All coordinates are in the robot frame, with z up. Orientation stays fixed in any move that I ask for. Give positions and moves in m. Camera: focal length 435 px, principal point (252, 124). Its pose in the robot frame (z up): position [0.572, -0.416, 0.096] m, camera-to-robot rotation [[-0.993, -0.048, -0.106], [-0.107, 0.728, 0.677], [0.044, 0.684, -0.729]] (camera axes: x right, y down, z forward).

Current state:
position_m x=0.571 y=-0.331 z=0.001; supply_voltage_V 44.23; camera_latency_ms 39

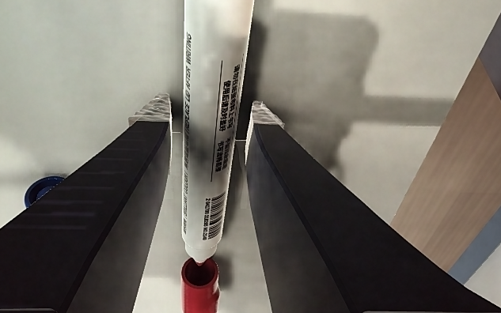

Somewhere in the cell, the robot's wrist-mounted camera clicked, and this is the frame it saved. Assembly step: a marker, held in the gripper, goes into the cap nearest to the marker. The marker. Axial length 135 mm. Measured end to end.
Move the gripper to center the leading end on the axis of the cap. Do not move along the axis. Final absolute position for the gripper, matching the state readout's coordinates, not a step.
x=0.571 y=-0.331 z=0.003

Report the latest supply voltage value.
44.23 V
